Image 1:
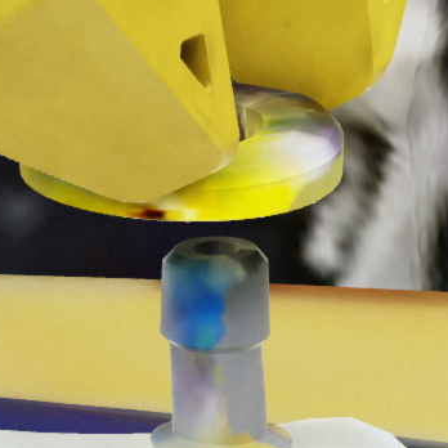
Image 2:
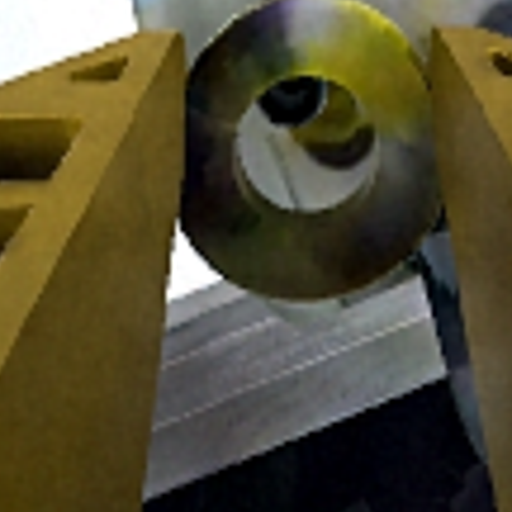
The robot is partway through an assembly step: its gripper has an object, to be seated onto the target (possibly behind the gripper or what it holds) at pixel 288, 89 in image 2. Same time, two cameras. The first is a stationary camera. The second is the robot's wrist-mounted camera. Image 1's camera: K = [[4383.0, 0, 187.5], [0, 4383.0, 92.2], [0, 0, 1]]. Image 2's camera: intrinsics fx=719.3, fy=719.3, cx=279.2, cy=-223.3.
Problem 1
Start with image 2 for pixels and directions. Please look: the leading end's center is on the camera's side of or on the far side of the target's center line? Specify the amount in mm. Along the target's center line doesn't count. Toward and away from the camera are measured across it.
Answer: 2.5 mm to the far side
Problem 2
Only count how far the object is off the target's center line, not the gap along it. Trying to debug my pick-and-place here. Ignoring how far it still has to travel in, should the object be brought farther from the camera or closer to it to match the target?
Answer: Closer
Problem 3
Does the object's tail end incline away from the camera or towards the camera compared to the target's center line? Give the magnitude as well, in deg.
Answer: 2° towards
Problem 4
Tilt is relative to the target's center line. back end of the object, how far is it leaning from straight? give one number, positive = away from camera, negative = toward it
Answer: -2°
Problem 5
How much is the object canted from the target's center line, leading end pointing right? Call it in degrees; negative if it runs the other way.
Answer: 0
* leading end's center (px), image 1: [184, 171]
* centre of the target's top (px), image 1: [215, 248]
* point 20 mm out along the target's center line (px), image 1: [214, 77]
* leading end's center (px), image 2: [303, 134]
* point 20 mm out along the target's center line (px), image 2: [283, 149]
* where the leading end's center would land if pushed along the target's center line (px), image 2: [304, 108]
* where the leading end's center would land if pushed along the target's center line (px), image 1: [185, 250]
